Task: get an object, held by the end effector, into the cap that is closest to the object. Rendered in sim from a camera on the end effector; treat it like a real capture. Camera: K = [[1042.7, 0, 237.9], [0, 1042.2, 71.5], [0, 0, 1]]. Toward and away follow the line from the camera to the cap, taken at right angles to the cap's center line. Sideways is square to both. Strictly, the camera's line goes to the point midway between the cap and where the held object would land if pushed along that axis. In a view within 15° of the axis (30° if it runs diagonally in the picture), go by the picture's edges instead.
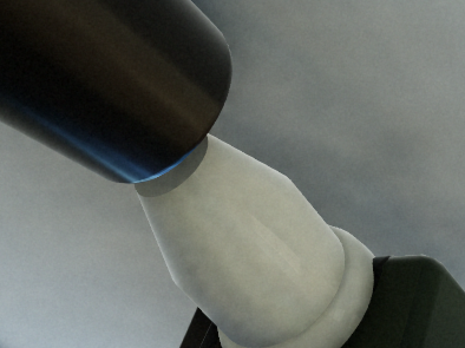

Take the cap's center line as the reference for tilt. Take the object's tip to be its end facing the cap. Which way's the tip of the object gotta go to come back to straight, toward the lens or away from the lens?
Toward
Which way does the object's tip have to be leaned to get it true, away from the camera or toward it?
Toward
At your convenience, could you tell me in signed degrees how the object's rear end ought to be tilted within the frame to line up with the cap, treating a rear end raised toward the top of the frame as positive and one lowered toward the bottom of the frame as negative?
+11°
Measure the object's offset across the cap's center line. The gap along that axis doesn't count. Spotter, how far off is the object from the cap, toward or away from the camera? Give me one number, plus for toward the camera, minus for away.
-2.3 mm
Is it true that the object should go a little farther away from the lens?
No
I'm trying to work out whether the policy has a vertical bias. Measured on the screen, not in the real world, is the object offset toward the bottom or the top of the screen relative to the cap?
Bottom
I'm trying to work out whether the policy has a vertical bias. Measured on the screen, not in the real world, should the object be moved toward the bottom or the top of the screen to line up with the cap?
Top
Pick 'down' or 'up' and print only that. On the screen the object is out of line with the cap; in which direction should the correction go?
up
